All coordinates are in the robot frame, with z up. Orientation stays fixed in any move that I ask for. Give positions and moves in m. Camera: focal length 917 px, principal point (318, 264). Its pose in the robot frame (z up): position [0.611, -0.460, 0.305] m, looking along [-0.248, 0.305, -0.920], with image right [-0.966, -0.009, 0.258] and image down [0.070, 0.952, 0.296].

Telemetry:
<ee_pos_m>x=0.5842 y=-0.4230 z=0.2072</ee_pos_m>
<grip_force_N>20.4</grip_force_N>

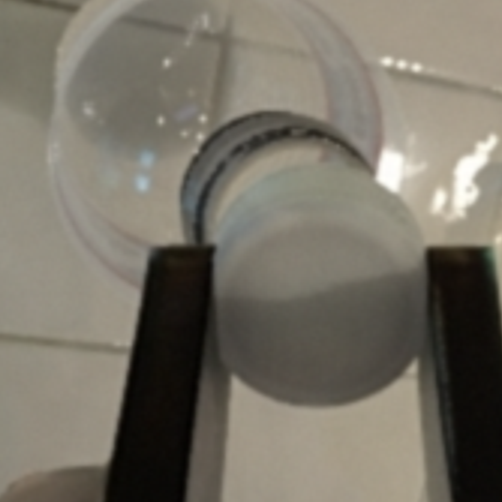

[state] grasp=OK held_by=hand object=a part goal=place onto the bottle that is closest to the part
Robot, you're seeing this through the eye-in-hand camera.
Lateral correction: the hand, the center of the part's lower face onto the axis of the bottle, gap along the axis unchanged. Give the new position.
x=0.5845 y=-0.4248 z=0.2072
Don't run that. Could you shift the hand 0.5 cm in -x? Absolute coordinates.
x=0.5792 y=-0.4230 z=0.2072
